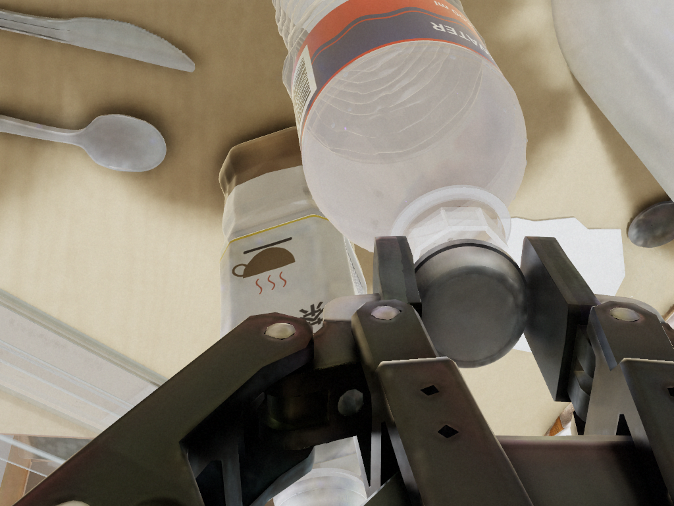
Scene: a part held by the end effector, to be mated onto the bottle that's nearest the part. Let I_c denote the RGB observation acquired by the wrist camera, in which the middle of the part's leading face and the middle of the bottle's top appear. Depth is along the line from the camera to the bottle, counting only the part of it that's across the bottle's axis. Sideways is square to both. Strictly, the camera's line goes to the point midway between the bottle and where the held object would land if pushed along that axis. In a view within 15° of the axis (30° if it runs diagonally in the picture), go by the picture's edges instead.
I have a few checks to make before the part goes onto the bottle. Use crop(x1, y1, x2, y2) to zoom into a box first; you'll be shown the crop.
crop(340, 160, 570, 390)
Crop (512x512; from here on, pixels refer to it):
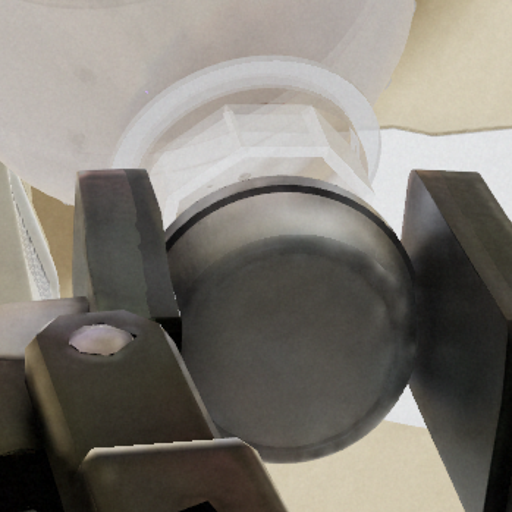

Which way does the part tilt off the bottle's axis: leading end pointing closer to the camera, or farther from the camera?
farther

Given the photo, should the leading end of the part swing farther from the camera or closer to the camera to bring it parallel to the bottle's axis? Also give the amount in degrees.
closer, 24°

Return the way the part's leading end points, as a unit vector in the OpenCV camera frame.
[0.03, -0.33, 0.94]

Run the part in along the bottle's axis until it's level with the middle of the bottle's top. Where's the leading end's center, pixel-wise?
[256, 260]

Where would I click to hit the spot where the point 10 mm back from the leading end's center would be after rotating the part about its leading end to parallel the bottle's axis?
[299, 378]

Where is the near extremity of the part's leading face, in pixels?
[227, 183]

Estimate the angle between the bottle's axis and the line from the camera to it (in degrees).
46°

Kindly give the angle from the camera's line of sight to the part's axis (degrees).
24°

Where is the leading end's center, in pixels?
[273, 308]

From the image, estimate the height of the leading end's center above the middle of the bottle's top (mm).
7.4 mm

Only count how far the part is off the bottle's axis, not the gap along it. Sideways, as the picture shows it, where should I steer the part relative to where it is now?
Further right

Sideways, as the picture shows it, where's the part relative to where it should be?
Too far left

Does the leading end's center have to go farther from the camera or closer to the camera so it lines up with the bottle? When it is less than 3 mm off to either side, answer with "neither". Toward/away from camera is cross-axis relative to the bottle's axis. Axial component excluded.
closer

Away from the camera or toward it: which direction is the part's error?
Away from the camera.

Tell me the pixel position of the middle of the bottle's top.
[264, 229]
